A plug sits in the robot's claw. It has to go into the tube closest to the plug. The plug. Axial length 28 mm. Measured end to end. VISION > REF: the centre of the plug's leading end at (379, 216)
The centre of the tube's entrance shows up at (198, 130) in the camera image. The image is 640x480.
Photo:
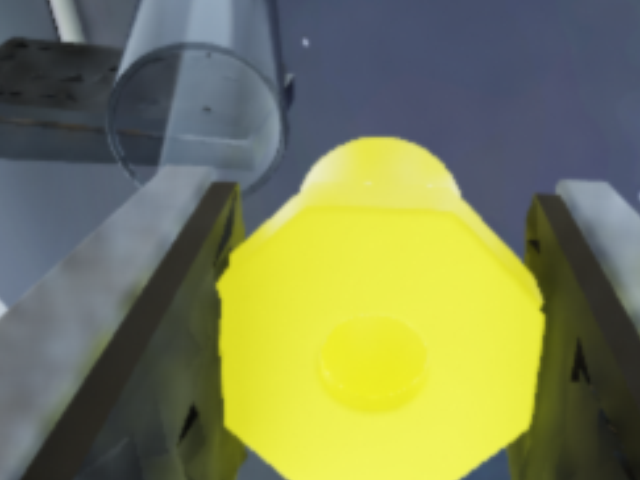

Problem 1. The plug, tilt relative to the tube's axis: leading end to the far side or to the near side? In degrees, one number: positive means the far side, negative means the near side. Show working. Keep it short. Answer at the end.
If it were straight, the plug would be seen about 31° from end-on
It's seen about 21° from end-on
Its back end leans 31 - 21 = 10° to the near side, so its leading end points to the far side
Answer: 10
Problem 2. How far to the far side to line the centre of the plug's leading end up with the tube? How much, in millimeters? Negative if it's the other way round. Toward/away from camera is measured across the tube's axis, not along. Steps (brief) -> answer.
Leading end at (379, 216), tube at (198, 130)
Gap along the axis ≈ 14.6 mm
Pushed straight in, it lands at (364, 149)
Its miss has a component of 28.5 px to the far side
Scale that way ≈ 8.61 px/mm
Offset = 28.5 / 8.61 = 3.3 mm
Answer: -3.3
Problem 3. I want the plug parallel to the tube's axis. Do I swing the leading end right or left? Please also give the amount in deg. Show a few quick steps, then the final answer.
Leading end at (379, 216)
20 mm back along its center line: (375, 310)
If it were straight, that would be at (408, 342)
The difference has a component of 32.1 px left
At about 12.69 px/mm, that's 32.1 / 12.69 = 2.5 mm
Its back end leans asin(2.5 / 20) = 7° that way, so its leading end points right
Answer: 7° left
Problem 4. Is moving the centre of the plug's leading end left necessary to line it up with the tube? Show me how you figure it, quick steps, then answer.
Leading end at (379, 216), tube at (198, 130)
Gap along the axis ≈ 14.6 mm
Pushed straight in, it lands at (364, 149)
Its miss has a component of 163.5 px right
Scale that way ≈ 9.41 px/mm
Offset = 163.5 / 9.41 = 17.4 mm
Answer: Yes
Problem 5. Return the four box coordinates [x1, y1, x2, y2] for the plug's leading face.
[297, 135, 462, 291]
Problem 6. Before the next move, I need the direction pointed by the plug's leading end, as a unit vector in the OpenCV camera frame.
[0.01, -0.45, 0.89]
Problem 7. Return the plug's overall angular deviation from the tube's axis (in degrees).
11
